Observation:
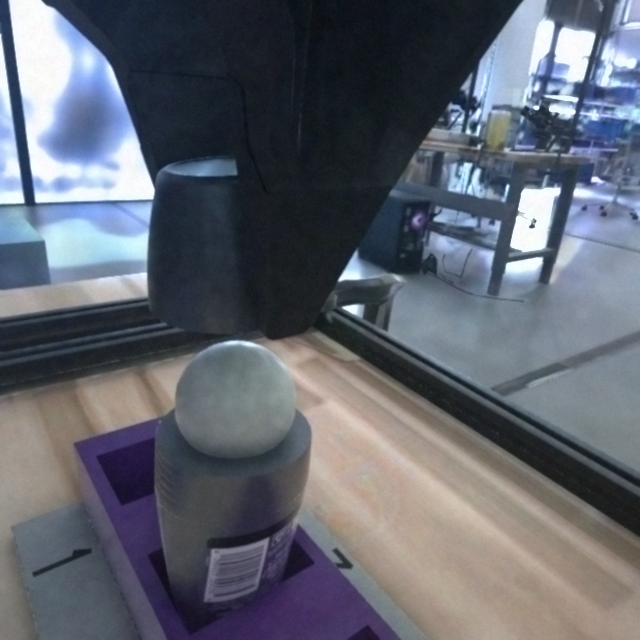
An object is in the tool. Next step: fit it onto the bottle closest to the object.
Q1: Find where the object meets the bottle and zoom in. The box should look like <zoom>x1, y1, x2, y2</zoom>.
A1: <zoom>60, 110, 400, 450</zoom>
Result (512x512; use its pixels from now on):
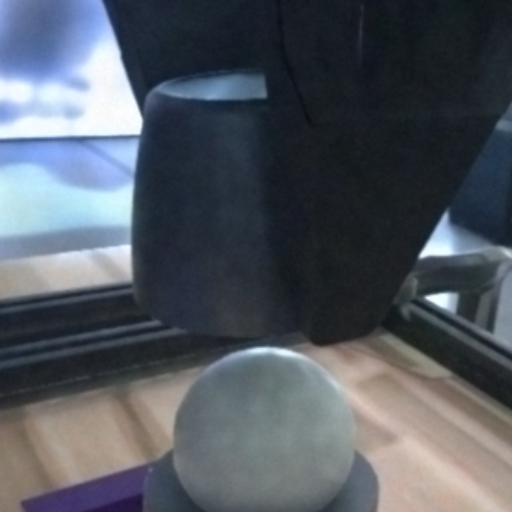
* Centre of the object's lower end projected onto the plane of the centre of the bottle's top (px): [272, 364]
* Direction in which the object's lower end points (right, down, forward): [0.02, 0.90, 0.44]
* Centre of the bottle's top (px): [266, 357]
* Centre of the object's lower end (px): [274, 275]
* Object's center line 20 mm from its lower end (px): [262, 157]
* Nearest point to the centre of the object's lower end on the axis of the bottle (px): [267, 269]

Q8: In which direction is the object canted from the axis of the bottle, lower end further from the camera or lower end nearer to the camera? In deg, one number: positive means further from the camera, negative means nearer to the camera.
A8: 2.5

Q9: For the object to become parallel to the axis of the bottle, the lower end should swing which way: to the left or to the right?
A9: Left

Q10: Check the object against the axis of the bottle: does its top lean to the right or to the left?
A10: Left

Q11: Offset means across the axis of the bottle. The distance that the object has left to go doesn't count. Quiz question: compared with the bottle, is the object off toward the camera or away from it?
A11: Toward it

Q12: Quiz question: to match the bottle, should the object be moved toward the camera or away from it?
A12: Away from it
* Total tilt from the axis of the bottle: 6.4°
